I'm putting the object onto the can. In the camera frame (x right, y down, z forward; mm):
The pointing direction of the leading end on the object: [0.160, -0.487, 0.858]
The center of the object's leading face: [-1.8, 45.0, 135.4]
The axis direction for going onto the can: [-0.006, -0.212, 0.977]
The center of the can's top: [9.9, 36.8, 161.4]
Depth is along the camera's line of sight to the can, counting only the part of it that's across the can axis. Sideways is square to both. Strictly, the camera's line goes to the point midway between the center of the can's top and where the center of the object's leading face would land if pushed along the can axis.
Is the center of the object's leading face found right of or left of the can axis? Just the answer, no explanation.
Left
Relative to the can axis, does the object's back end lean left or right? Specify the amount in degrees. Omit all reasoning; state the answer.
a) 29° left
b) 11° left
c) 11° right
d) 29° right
b
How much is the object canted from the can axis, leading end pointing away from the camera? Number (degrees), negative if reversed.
-17
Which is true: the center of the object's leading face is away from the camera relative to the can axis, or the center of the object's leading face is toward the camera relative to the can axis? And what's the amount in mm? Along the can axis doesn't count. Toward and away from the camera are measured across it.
Away, 2 mm
